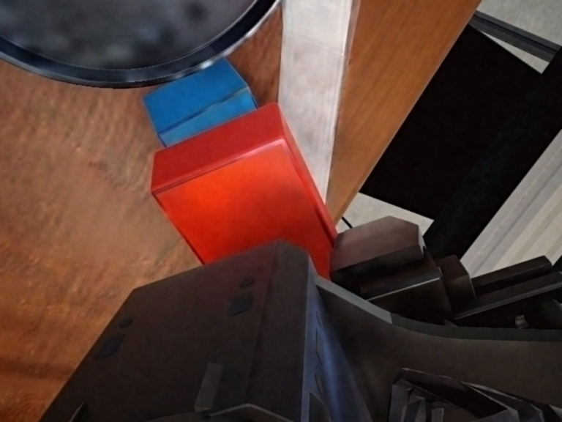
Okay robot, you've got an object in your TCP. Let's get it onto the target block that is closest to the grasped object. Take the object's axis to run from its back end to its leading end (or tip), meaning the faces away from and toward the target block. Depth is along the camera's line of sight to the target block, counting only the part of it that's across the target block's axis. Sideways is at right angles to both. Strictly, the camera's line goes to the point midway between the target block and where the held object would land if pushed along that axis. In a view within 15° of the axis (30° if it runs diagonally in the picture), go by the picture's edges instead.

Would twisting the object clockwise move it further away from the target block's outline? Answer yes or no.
No
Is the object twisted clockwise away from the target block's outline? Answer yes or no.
No
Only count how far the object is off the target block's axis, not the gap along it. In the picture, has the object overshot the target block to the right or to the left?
It has overshot to the right.
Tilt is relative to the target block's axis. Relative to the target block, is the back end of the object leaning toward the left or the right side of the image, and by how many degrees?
Toward the left side, 14 degrees
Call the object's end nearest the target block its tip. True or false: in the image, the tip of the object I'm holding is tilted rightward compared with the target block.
True
